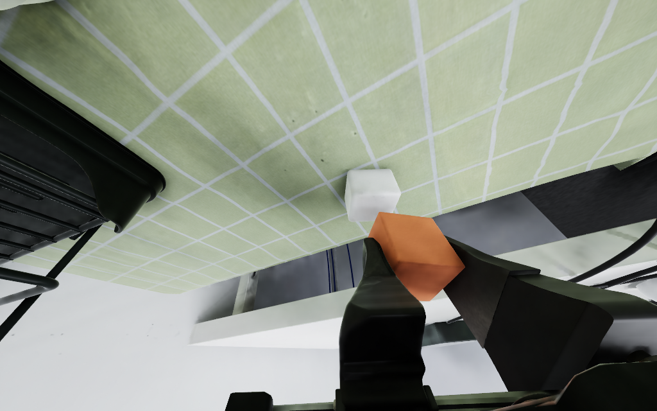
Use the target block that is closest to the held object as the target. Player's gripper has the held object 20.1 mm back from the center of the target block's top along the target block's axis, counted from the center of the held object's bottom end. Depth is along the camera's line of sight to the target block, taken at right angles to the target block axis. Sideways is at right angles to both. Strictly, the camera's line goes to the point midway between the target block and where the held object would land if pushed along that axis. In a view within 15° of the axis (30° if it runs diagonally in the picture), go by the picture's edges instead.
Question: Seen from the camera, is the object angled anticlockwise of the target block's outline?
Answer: No
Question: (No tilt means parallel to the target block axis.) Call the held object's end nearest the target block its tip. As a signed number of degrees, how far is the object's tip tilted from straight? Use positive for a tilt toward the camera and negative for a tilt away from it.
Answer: -12°
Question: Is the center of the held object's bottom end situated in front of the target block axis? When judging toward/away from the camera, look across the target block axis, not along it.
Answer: No
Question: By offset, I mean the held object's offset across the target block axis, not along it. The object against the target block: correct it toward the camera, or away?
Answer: toward the camera
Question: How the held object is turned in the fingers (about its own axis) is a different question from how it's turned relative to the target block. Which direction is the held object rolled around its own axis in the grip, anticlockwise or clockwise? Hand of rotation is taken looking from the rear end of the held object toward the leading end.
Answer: Clockwise
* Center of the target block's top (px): [373, 209]
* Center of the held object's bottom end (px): [394, 233]
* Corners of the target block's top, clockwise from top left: [354, 196], [402, 194], [389, 221], [349, 223]
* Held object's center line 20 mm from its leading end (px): [405, 259]
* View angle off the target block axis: 54°
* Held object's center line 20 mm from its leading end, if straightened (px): [404, 262]
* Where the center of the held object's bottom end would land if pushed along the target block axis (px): [386, 210]
